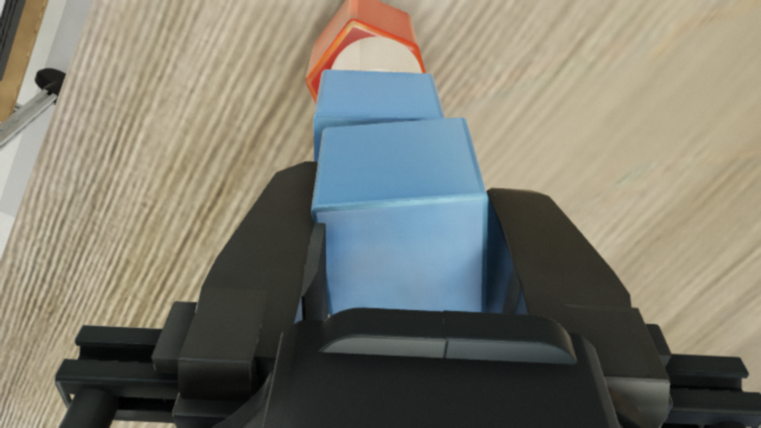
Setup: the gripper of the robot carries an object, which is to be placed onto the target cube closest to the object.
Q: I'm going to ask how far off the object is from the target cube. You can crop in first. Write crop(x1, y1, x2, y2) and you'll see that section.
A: crop(280, 0, 580, 300)
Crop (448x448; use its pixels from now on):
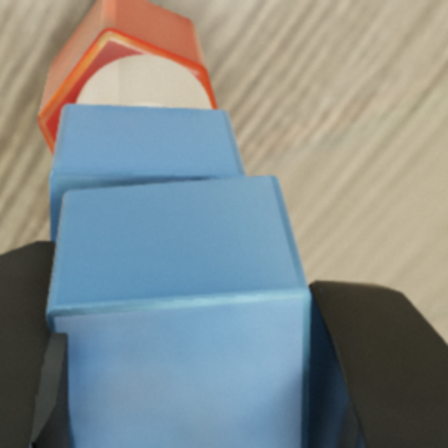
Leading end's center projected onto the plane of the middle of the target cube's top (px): x=176, y=260
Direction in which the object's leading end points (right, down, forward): [-0.01, -0.59, 0.81]
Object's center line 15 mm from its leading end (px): x=181, y=333
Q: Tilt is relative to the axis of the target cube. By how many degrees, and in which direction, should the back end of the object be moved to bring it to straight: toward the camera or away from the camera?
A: 4°, toward the camera
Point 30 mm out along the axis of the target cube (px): x=149, y=383
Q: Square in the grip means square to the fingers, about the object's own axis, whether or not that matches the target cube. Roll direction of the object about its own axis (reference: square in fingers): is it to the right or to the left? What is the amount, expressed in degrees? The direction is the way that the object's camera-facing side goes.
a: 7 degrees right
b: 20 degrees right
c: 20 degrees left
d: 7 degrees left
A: d
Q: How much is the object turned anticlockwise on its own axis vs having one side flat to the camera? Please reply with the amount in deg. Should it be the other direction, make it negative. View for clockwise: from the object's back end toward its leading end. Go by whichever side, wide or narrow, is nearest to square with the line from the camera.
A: 0
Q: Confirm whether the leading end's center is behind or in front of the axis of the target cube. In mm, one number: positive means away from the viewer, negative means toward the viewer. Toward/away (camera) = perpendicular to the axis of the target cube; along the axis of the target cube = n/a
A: -0.4
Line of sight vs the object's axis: 33 degrees
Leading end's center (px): x=177, y=272
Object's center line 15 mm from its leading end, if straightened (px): x=183, y=327
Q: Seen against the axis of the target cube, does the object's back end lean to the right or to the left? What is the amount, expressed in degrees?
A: Left, 1 degree
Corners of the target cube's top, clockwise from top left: x=47, y=169, x=251, y=176, x=231, y=348, x=50, y=343
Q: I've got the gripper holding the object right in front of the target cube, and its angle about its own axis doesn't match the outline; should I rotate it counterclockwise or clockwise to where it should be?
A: Rotate it 7° clockwise.
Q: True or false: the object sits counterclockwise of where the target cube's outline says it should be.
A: True.
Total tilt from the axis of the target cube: 4 degrees
